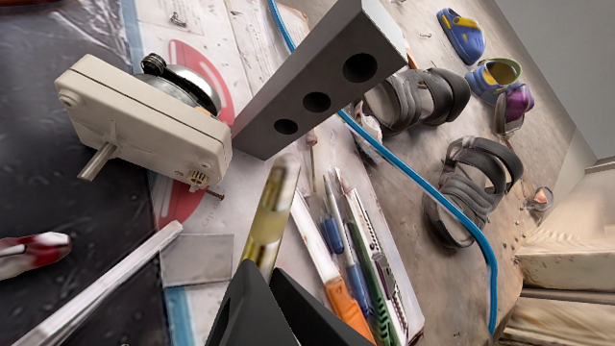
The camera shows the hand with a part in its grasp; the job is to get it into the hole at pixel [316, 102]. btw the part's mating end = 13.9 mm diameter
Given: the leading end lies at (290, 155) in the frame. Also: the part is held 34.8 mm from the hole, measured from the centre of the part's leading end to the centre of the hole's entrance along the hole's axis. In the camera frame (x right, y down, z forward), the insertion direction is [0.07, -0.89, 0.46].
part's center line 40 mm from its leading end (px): (266, 234)
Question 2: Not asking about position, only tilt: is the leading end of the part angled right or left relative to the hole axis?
right
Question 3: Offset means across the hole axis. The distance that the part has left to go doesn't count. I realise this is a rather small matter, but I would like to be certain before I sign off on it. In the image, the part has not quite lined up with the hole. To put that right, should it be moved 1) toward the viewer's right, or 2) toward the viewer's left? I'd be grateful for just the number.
1
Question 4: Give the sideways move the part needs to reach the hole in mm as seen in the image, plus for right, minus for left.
+11.4 mm
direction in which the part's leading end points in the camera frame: [0.22, -0.87, 0.44]
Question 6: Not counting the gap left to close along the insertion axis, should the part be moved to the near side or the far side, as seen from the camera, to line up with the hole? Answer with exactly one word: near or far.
near
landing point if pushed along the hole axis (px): (296, 104)
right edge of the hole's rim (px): (331, 104)
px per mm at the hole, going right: 1.8
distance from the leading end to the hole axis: 11.8 mm
